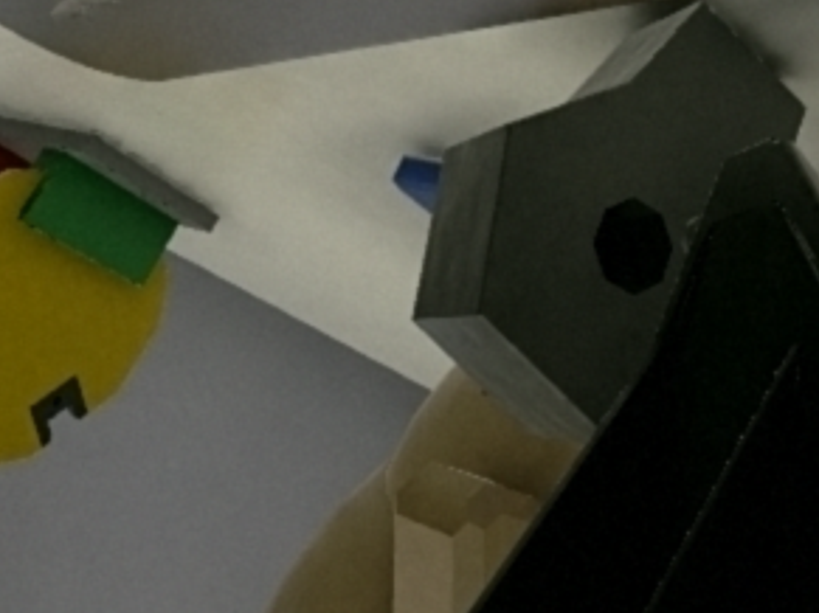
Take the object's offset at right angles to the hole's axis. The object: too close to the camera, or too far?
Too far

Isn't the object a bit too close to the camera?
No

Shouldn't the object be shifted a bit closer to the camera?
Yes
